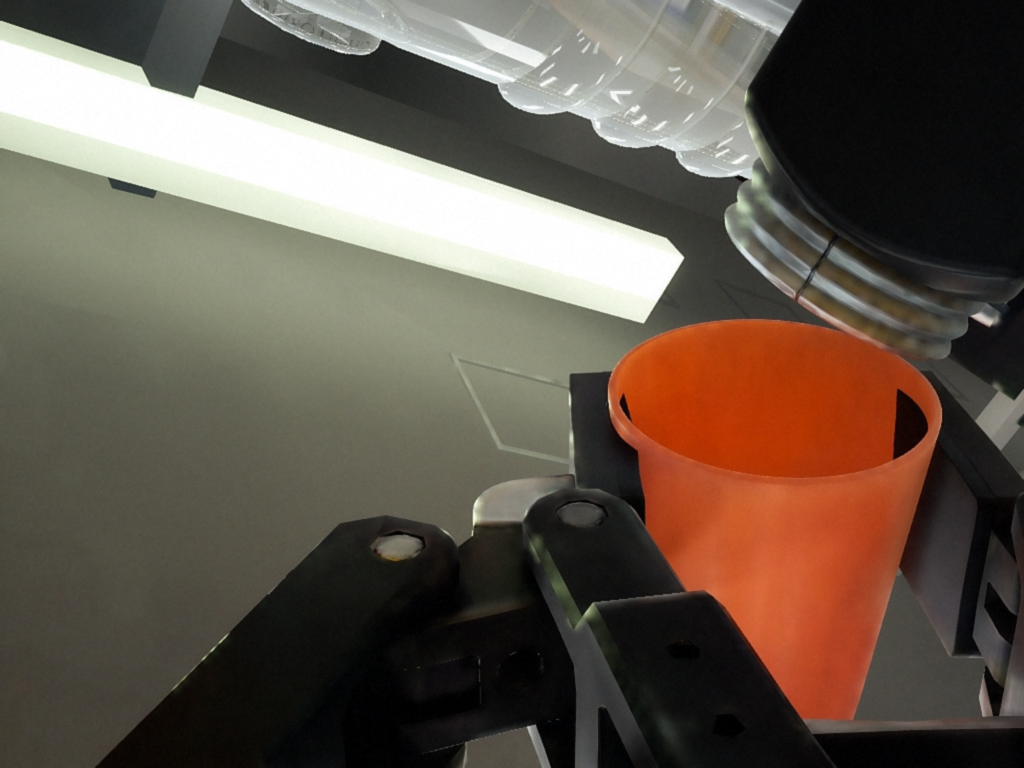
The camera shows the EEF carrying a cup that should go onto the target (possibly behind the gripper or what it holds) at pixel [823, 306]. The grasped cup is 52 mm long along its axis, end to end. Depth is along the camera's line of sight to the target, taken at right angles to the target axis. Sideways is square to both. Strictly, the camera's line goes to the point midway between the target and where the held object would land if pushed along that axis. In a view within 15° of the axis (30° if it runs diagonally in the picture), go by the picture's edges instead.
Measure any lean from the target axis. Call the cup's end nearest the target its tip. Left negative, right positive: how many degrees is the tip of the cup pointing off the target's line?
-25°

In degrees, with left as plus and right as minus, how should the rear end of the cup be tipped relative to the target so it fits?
+25°

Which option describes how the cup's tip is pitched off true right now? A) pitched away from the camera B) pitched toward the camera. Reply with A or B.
B

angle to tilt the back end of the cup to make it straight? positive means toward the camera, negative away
+14°

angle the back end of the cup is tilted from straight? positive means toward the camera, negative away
-14°
